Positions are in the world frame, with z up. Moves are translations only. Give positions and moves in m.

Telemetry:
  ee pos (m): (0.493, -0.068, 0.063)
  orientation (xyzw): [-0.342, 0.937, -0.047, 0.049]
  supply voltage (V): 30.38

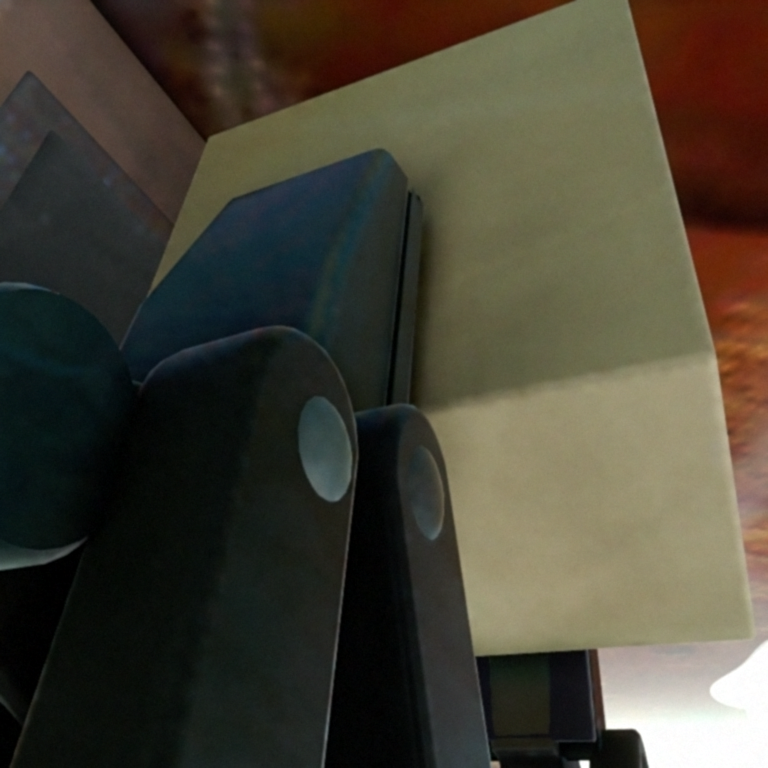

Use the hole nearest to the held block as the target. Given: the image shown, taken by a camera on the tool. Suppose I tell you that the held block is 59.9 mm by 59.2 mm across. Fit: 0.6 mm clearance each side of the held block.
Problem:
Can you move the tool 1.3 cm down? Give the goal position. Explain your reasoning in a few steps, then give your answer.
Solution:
Now at (0.493, -0.068, 0.063)
Move by (0.000, 0.000, -0.013)
x: 0.493 + 0.000 = 0.493
y: -0.068 + 0.000 = -0.068
z: 0.063 - 0.013 = 0.050
Answer: (0.493, -0.068, 0.050)
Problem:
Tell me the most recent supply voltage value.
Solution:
30.38 V
